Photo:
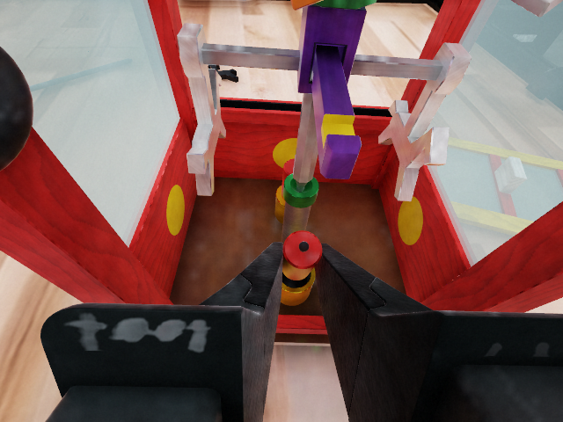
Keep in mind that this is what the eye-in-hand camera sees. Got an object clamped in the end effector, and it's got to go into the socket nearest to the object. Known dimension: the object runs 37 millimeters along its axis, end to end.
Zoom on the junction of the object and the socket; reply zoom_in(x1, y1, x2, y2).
zoom_in(220, 180, 350, 310)
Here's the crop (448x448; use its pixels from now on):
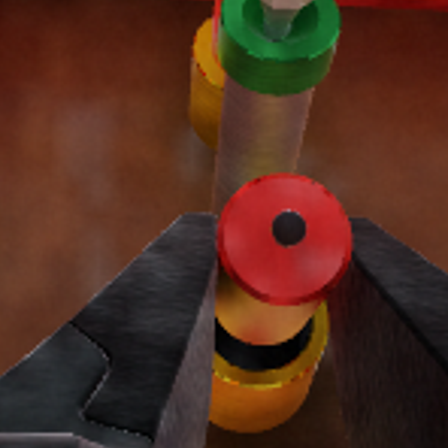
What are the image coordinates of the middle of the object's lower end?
[261, 292]
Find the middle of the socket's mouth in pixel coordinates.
[256, 316]
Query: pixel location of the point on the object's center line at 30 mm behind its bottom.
[283, 241]
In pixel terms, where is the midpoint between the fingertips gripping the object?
[270, 259]
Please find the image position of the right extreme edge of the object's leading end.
[312, 305]
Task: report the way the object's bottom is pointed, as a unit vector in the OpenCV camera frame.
[-0.03, 0.37, 0.93]
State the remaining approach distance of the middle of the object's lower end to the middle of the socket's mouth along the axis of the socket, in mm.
4 mm
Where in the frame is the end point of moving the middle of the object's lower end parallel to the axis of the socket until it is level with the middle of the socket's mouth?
[258, 306]
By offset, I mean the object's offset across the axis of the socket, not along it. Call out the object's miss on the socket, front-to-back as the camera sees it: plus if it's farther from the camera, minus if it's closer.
+2 mm
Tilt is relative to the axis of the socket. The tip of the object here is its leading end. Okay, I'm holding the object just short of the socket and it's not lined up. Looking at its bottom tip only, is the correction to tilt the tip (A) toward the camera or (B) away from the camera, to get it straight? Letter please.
A
